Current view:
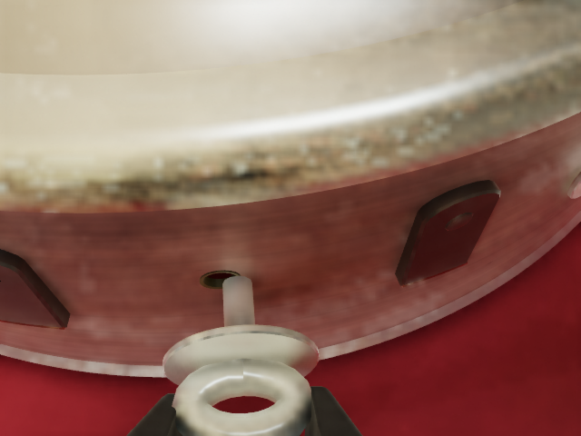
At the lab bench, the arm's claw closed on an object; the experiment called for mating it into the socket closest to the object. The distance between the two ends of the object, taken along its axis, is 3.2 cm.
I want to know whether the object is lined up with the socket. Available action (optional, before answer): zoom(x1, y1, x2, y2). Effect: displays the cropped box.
zoom(90, 186, 340, 436)
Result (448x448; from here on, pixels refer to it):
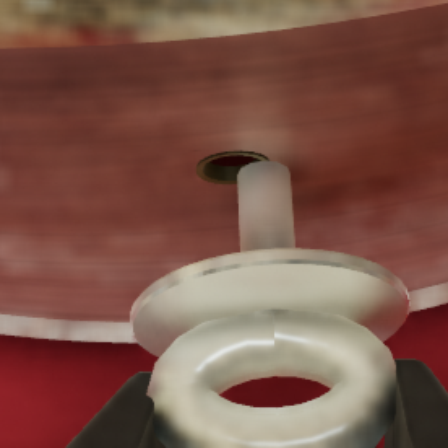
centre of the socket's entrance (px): [233, 169]
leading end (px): [263, 174]
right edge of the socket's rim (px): [263, 167]
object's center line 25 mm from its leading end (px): [276, 408]
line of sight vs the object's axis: 60°
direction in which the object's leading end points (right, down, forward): [-0.10, -0.81, 0.58]

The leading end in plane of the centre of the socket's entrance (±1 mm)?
yes
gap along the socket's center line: 1 mm
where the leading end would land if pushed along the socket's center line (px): [263, 168]

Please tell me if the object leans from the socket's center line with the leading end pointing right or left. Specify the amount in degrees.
right, 1°

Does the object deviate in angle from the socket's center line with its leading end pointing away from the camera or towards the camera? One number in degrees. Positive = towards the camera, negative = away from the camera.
-6

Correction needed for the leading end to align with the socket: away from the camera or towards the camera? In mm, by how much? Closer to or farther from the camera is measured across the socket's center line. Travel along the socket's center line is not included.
0 mm
